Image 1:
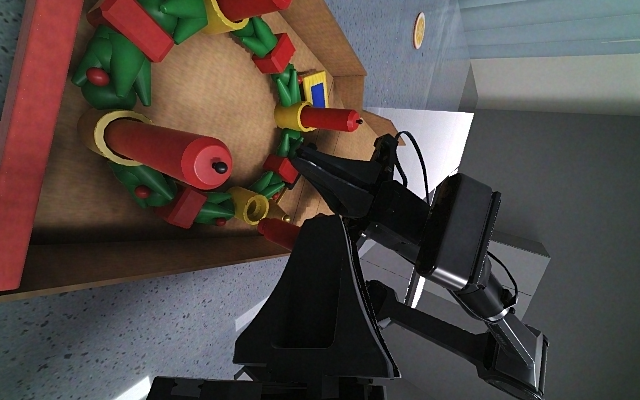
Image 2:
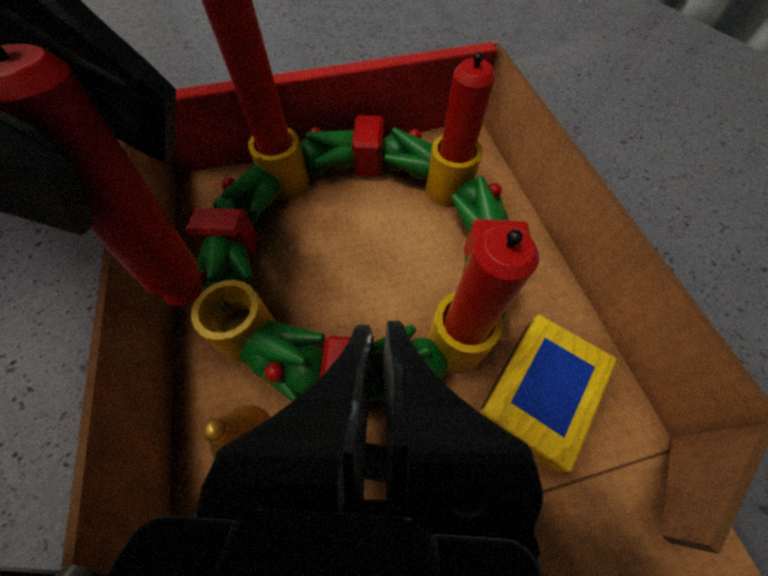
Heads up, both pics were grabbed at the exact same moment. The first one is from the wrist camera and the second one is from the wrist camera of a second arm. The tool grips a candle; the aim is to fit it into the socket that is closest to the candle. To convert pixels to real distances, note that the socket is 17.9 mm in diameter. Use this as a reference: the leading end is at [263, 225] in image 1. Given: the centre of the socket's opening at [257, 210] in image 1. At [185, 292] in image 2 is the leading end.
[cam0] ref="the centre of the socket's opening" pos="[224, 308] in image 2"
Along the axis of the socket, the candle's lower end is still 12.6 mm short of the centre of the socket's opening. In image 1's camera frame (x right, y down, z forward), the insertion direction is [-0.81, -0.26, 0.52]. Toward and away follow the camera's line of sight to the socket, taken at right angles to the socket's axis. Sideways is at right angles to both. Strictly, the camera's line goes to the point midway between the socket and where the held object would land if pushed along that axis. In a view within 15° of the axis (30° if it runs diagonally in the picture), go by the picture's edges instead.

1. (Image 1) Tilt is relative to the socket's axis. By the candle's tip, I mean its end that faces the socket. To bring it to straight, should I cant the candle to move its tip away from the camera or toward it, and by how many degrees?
Tip toward the camera, 6.0°
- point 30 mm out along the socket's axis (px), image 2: [183, 263]
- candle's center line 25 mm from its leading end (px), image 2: [145, 241]
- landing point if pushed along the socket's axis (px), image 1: [252, 219]
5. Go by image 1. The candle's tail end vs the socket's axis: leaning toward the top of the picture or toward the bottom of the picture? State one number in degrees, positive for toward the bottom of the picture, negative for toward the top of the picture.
-1.7
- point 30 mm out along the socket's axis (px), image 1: [286, 222]
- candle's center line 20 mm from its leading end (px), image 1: [282, 233]
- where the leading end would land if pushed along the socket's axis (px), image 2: [202, 308]
